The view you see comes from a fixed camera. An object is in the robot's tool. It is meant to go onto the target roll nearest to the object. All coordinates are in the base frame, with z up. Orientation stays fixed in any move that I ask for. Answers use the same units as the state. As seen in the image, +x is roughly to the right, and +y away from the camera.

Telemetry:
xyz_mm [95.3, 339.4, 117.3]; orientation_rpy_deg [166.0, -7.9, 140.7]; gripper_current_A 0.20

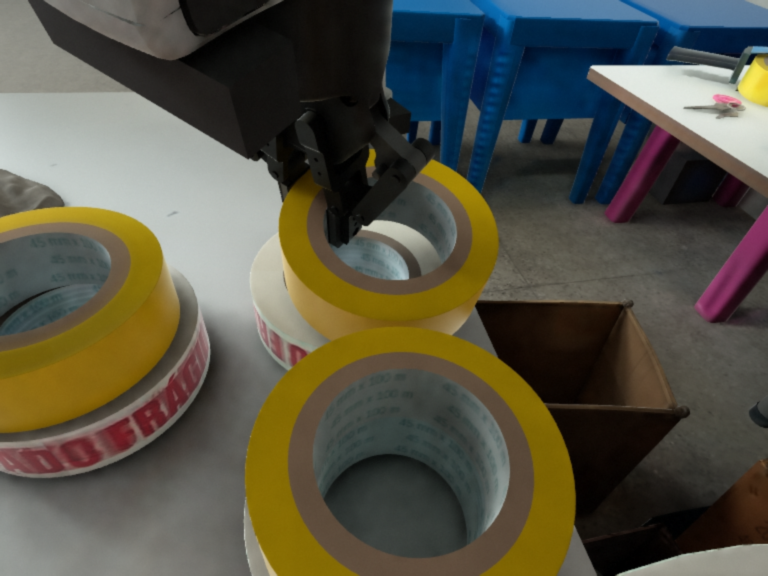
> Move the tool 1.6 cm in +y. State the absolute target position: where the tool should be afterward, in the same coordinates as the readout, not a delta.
[95.3, 355.4, 117.3]
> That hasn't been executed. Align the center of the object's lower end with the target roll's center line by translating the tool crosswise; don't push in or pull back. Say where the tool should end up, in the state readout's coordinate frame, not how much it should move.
[76.7, 352.7, 117.3]
